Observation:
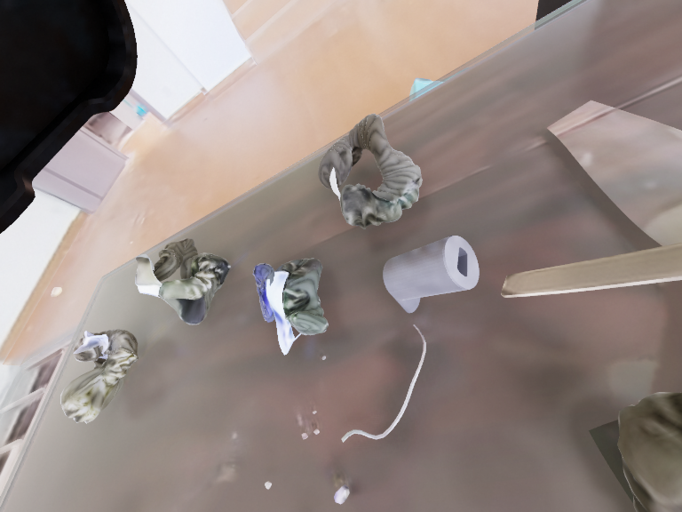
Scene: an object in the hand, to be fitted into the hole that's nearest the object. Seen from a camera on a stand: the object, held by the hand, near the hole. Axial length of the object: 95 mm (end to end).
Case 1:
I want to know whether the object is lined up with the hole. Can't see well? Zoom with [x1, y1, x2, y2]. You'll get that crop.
[390, 160, 650, 420]
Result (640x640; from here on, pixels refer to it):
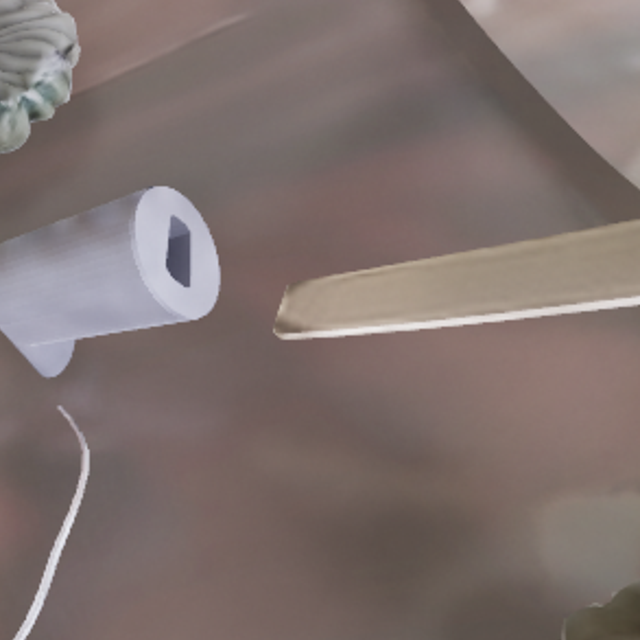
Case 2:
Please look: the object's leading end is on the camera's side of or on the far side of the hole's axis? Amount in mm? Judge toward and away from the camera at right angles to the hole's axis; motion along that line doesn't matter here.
2.8 mm to the camera's side
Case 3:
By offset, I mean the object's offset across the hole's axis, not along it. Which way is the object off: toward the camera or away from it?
Toward the camera, 2.8 mm.
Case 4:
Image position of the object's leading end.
(273, 315)
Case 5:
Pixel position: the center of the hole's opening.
(179, 250)
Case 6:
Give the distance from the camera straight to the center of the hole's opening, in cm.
8.2 cm
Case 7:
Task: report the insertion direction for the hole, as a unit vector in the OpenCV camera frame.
[-0.52, 0.26, 0.81]
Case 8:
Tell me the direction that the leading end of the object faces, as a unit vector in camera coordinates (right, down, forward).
[-0.52, 0.27, 0.81]
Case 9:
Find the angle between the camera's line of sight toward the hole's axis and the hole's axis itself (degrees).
60
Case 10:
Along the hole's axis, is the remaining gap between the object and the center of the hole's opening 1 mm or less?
No
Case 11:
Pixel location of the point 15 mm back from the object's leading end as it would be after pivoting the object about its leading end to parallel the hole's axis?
(460, 287)
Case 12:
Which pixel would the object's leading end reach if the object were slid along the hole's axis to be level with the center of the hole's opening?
(188, 328)
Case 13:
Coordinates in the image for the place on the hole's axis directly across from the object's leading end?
(258, 229)
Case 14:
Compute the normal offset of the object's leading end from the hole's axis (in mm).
9.6
